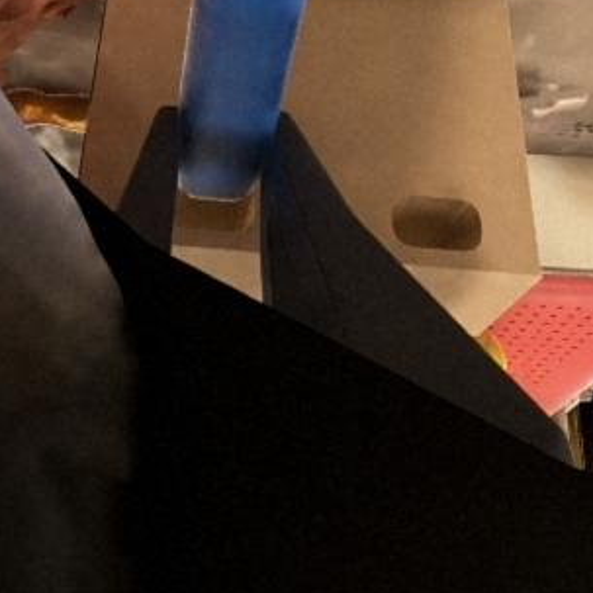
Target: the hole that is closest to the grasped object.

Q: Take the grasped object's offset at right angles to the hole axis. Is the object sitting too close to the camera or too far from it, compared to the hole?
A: Too close
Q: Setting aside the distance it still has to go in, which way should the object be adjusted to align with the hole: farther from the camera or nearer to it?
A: Farther
